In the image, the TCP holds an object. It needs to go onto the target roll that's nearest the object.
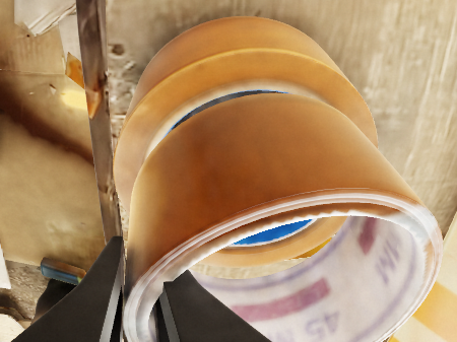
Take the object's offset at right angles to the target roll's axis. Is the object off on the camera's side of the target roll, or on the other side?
the camera's side
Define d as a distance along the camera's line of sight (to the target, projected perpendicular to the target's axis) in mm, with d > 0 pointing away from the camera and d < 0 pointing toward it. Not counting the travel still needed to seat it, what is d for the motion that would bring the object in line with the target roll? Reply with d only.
1.3
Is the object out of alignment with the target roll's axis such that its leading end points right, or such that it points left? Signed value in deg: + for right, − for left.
-4
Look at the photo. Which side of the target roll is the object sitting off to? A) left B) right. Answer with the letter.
B
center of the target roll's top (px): [249, 181]
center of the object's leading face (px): [257, 210]
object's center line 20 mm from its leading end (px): [268, 251]
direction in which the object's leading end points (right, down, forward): [0.04, -0.47, 0.88]
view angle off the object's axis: 43°
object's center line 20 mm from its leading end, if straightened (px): [264, 252]
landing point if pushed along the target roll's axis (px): [252, 178]
